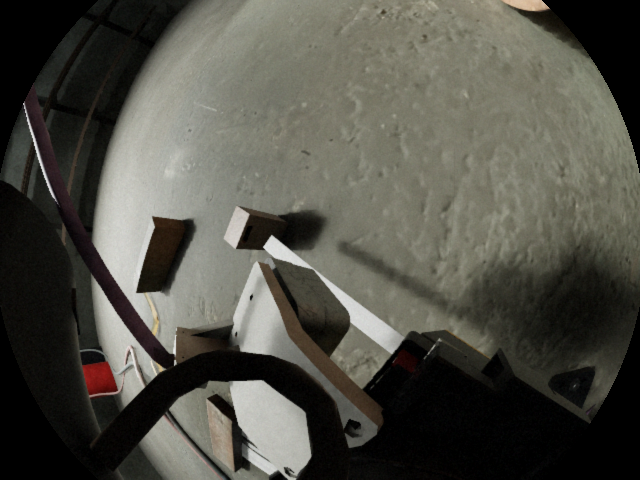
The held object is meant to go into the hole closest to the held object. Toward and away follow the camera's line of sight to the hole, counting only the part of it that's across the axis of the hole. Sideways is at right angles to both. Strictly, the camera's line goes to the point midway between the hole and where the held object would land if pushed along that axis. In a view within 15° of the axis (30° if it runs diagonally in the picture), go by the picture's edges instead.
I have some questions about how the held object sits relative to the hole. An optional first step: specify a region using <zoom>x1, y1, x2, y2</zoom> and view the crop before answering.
<zoom>230, 180, 330, 280</zoom>
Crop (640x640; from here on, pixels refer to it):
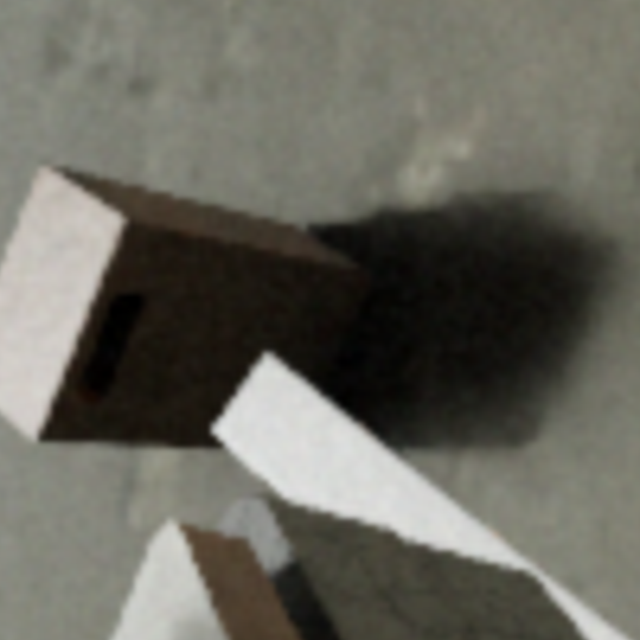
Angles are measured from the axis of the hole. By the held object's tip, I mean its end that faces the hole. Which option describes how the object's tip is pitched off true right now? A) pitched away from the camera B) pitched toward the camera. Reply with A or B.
A
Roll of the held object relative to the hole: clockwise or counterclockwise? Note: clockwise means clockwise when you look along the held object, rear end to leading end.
clockwise
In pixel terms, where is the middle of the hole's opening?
(109, 348)
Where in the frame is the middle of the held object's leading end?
(243, 393)
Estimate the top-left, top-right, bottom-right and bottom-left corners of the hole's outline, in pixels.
(116, 290), (147, 295), (103, 403), (71, 401)
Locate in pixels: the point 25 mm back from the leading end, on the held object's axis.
(348, 483)
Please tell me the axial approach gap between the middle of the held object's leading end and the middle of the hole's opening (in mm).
27.9 mm
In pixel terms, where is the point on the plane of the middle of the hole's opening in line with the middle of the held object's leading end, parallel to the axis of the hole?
(126, 309)
